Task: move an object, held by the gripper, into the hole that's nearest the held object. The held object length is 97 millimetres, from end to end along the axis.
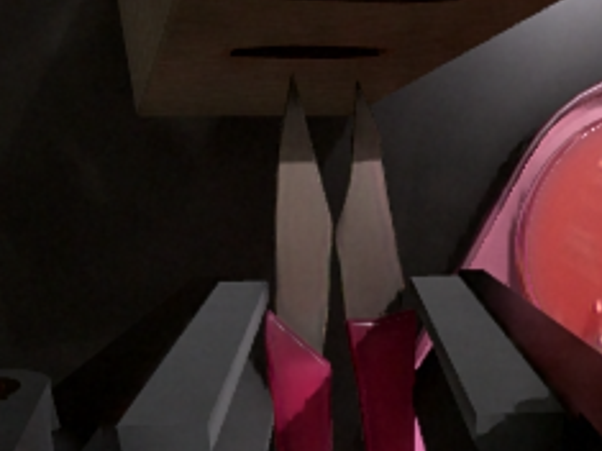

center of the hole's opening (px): [310, 52]
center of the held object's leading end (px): [324, 73]
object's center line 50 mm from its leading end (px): [346, 428]
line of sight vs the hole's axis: 78 deg
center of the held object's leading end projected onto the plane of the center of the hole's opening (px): [322, 47]

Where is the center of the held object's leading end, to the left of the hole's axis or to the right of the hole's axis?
right

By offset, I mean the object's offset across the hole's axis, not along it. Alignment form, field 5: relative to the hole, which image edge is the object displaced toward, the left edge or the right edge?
Right edge

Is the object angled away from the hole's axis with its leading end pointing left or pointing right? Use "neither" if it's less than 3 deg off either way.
neither

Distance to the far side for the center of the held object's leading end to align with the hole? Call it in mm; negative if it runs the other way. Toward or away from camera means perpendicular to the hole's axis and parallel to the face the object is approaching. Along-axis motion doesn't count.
2

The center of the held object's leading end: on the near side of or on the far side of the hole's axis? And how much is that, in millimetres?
near side, 2 mm

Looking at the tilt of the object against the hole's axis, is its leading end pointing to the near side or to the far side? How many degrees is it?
0 deg
